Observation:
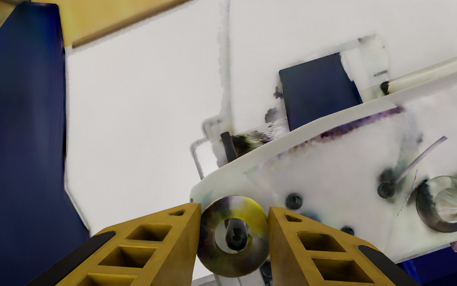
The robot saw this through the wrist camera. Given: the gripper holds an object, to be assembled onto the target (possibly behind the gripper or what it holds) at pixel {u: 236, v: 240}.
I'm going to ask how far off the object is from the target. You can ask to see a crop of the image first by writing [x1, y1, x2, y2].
[160, 156, 290, 286]
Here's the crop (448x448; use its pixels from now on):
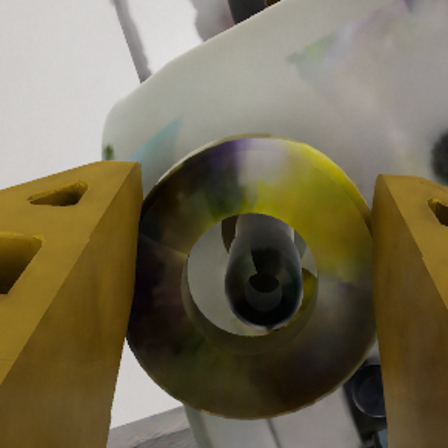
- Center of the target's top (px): (264, 292)
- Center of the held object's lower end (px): (249, 266)
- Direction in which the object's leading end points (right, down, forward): [0.05, 0.05, 1.00]
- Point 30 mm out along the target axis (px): (262, 429)
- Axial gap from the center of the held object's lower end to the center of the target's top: 2.3 mm
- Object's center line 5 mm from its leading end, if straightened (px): (247, 282)
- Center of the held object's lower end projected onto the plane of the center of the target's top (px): (249, 259)
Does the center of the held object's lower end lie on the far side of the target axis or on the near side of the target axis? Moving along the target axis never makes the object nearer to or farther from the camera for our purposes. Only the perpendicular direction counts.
Near side
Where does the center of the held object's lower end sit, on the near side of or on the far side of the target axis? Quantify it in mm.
Near side, 4.3 mm
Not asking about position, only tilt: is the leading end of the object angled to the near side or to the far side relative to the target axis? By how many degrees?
Far side, 0.9°
